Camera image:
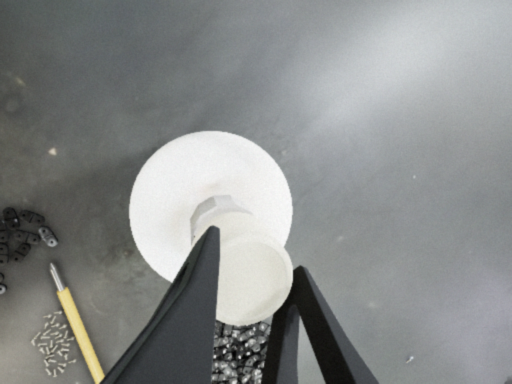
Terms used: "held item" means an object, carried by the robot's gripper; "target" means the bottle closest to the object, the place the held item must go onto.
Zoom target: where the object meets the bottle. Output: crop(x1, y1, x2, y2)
crop(160, 180, 310, 330)
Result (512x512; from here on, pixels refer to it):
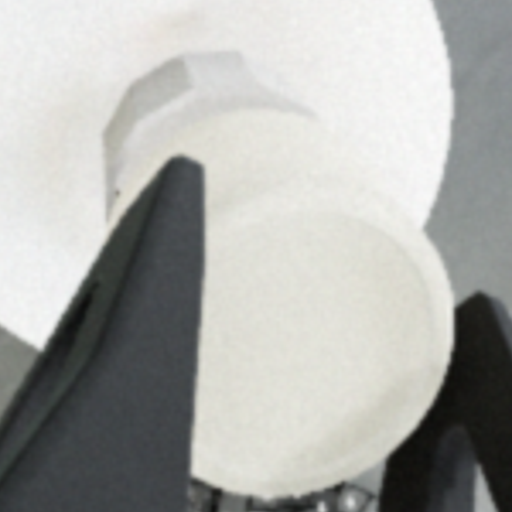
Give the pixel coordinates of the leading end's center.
x=255, y=256
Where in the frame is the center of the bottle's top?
x=228, y=201
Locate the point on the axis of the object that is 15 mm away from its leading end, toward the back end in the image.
x=278, y=306
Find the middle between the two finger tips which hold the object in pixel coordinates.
x=319, y=255
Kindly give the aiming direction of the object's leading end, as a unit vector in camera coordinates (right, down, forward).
[-0.25, -0.18, 0.95]
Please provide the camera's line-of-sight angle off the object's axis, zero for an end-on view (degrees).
25
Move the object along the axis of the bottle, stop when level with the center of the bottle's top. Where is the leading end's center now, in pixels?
x=252, y=249
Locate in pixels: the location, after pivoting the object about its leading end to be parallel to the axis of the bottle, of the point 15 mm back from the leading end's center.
x=276, y=308
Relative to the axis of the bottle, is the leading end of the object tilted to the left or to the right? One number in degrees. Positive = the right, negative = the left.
-1
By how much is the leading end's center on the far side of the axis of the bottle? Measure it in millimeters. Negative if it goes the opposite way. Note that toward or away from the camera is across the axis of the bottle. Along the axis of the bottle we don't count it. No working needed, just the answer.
8
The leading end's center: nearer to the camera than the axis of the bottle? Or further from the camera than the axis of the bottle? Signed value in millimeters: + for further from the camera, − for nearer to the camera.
8
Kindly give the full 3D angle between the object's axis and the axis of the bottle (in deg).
1
